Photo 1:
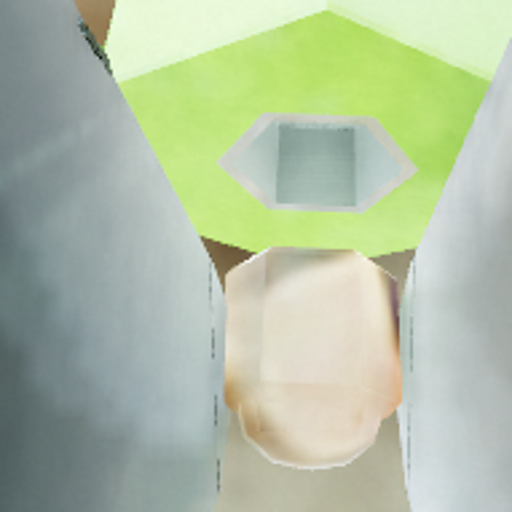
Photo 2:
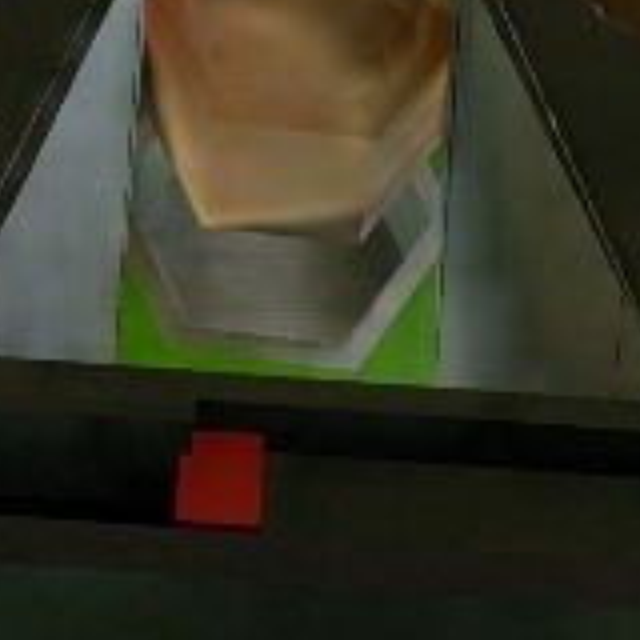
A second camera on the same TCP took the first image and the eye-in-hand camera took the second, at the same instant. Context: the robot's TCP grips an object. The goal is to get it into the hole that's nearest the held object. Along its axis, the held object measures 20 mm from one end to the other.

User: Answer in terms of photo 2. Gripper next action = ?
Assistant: Swing the object's tail end 8° nearer to the camera, pivoting on its leading end. Then slide it straight in.
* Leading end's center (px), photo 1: (311, 268)
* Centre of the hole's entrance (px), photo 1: (316, 166)
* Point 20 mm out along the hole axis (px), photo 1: (313, 323)
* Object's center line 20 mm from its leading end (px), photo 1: (308, 463)
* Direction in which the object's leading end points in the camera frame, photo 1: [0.04, -0.85, 0.53]
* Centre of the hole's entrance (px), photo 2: (275, 202)
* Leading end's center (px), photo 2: (290, 128)
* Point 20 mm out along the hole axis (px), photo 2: (291, 86)
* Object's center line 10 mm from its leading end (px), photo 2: (300, 45)
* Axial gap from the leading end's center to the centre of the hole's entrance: 13.7 mm
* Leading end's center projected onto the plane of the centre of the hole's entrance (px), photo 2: (279, 206)
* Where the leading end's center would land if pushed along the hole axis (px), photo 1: (314, 165)
